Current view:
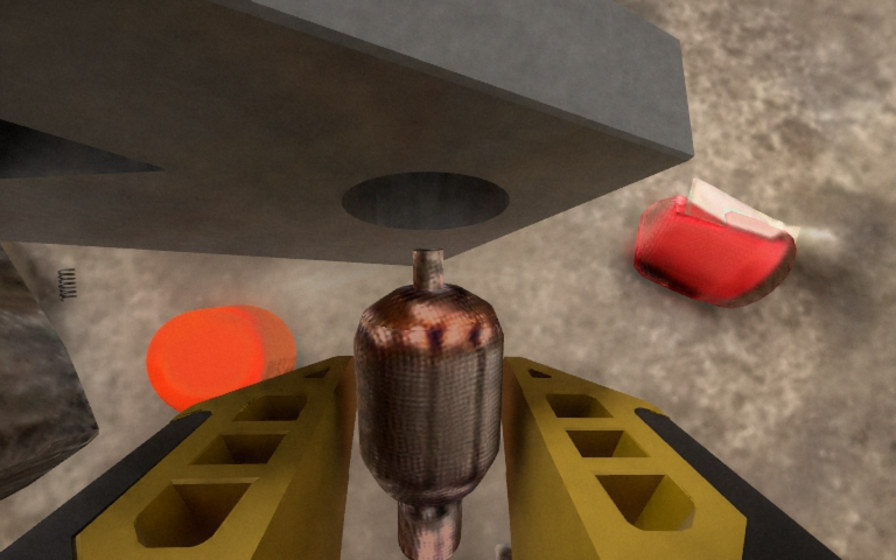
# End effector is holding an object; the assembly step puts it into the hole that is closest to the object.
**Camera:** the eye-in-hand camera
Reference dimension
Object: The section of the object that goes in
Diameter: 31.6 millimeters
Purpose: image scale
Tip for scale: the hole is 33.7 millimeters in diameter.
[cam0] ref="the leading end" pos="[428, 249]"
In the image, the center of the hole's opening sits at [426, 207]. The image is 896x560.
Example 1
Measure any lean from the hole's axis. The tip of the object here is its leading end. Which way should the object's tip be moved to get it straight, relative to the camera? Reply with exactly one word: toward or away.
away
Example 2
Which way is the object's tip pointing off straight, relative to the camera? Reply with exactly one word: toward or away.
toward
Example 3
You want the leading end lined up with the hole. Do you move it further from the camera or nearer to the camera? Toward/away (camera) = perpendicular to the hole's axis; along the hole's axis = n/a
Nearer
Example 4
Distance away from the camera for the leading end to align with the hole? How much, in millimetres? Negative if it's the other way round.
-6.7
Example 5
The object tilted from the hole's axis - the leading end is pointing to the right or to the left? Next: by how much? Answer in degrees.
Right, 0.8°
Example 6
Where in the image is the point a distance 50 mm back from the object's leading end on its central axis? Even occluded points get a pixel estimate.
[429, 446]
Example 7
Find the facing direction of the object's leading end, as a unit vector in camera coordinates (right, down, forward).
[0.01, -0.98, -0.21]
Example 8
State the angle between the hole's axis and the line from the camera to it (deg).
70.5°
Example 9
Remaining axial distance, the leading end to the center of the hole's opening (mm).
7.2 mm
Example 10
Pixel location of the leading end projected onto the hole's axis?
[427, 241]
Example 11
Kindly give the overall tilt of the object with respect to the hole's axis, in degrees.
20.1°
